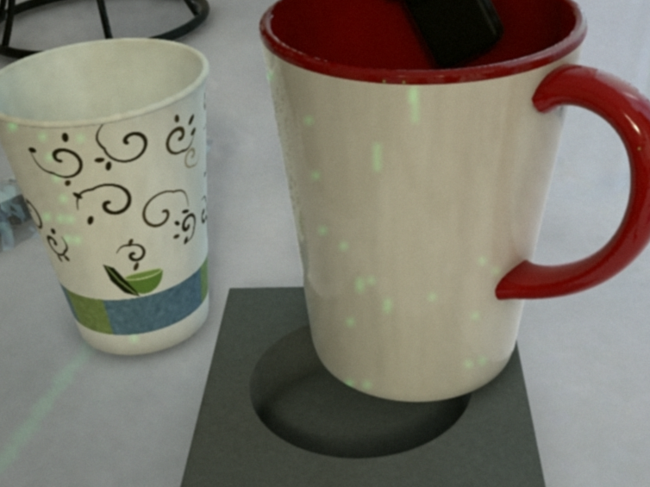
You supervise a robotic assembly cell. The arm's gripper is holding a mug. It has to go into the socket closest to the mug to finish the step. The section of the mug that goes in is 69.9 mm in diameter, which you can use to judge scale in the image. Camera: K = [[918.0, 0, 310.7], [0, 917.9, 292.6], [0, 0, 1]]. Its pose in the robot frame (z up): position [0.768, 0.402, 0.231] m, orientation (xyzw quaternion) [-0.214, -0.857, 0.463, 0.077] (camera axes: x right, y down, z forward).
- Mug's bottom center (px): [412, 337]
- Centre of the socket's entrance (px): [360, 379]
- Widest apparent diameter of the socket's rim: 223 px
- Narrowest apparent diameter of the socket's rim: 143 px
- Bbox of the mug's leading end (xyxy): [314, 282, 512, 403]
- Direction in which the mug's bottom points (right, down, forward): [0.04, 0.82, 0.57]
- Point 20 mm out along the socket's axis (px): [357, 328]
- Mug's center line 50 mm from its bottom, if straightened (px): [411, 205]
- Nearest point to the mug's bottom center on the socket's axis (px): [359, 376]
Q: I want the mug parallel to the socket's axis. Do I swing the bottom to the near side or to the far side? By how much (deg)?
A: Near side, 1°
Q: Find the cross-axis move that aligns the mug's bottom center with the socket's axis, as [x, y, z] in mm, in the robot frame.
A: [24.7, 8.7, 0.0]
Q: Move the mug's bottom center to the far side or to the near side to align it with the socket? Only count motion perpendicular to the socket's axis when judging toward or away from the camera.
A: Near side
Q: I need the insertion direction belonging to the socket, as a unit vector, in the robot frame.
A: [0.00, 0.00, -1.00]
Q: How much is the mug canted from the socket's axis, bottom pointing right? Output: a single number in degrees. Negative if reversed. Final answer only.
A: -1
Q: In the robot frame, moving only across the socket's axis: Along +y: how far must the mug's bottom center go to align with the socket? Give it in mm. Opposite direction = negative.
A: 8.7
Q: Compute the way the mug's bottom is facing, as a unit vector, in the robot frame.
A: [0.02, -0.02, -1.00]
